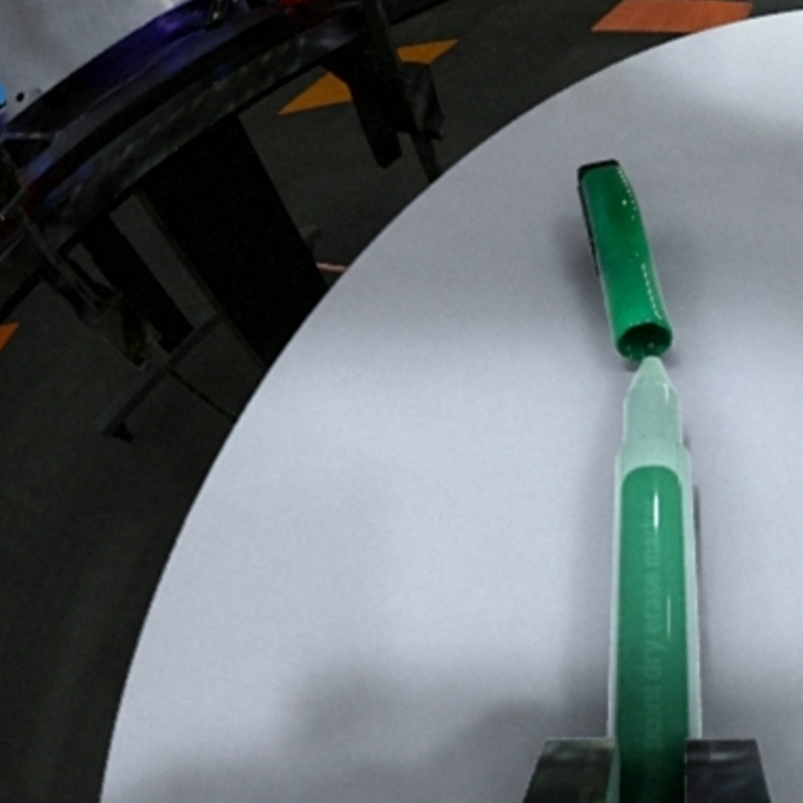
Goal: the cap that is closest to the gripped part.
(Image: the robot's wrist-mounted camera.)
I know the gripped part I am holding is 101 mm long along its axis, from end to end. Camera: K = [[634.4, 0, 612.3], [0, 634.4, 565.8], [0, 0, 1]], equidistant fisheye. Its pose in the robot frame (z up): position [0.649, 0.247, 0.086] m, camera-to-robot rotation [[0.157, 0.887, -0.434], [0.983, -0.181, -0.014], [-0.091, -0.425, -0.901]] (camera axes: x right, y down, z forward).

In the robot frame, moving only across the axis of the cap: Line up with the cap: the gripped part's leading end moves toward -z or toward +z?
-z
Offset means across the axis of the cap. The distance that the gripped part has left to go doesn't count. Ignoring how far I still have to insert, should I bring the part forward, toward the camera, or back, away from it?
I should bring it back.
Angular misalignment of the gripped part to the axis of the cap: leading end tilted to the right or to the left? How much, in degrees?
9° right
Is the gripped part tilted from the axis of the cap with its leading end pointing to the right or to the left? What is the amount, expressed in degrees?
9° right
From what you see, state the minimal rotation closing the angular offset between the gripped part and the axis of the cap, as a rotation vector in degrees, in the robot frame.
[0, 7, 10]
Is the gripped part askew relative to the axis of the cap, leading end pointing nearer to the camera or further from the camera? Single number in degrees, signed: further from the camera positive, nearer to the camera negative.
8
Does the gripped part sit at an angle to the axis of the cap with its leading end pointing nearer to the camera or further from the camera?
Further
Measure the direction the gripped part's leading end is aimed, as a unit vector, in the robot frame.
[-0.98, 0.18, -0.07]
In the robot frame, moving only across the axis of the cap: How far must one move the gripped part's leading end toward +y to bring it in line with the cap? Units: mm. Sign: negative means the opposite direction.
-1
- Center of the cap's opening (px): (644, 341)
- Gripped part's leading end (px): (650, 342)
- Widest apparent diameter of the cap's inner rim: 52 px
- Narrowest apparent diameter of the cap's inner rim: 35 px
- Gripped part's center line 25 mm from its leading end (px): (653, 459)
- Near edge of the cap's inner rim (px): (639, 324)
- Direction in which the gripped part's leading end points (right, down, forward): [0.02, -0.87, 0.49]
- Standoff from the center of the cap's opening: 3 mm
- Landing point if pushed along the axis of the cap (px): (647, 329)
